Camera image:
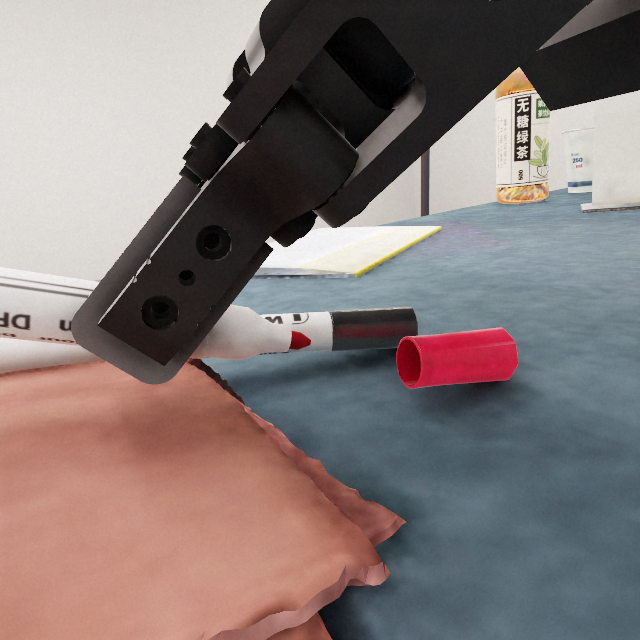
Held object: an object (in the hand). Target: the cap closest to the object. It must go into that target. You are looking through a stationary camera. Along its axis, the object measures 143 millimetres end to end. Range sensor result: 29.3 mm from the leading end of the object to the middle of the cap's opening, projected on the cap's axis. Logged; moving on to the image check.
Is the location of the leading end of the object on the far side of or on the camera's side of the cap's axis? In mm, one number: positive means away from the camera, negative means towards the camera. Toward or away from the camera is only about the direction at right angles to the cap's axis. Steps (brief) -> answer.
Leading end at (309, 342), cap at (408, 362)
Gap along the axis ≈ 29.3 mm
Pushed straight in, it lands at (411, 334)
Its miss has a component of 5.5 px towards the camera
Scale that way ≈ 1.81 px/mm
Offset = 5.5 / 1.81 = 3.0 mm
Final answer: -3.0

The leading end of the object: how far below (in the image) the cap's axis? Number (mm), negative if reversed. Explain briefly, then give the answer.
Leading end at (309, 342), cap at (408, 362)
Gap along the axis ≈ 29.3 mm
Pushed straight in, it lands at (411, 334)
Its miss has a component of 27.3 px up in the image
Scale that way ≈ 3.62 px/mm
Offset = 27.3 / 3.62 = 7.5 mm
Final answer: -7.5

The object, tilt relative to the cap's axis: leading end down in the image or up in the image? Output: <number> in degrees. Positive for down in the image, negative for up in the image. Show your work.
Leading end at (309, 342)
50 mm back along its center line: (93, 314)
If it were straight, that would be at (92, 358)
The difference has a component of 42.8 px up in the image
At about 4.59 px/mm, that's 42.8 / 4.59 = 9.3 mm
Its tail end leans asin(9.3 / 50) = 11° that way, so its leading end points down in the image
Final answer: 11

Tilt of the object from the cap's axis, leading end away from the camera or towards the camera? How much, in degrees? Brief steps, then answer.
If it were straight, the object would be seen about 73° from end-on
It's seen about 70° from end-on
Its tail end leans 73 - 70 = 3° towards the camera, so its leading end points away from the camera
Final answer: away, 3°
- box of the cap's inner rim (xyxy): [397, 339, 420, 385]
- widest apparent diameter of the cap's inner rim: 47 px
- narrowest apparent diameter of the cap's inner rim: 23 px
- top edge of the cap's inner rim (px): (406, 339)
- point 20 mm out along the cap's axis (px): (342, 368)
